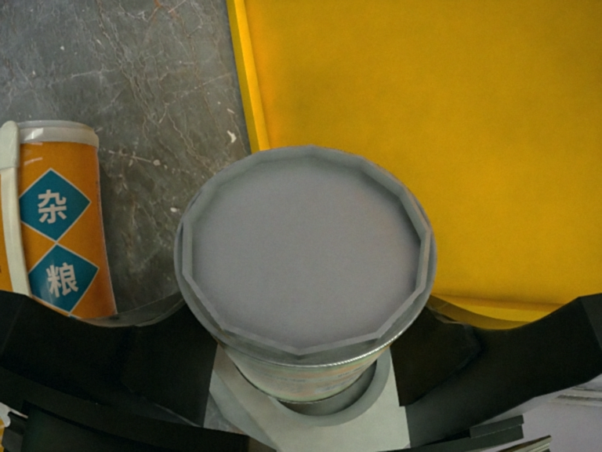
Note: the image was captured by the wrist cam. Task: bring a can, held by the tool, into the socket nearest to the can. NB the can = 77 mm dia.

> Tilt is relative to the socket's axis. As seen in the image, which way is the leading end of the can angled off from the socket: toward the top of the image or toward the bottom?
bottom

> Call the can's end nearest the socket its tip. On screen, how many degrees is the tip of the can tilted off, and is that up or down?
19°, down

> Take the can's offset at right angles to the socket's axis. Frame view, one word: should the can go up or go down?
down

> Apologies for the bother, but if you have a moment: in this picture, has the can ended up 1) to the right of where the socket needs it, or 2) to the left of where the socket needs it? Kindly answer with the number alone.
2

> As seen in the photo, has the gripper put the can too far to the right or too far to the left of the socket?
It has put it too far to the left.

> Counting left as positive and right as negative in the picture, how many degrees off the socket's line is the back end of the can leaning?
6°
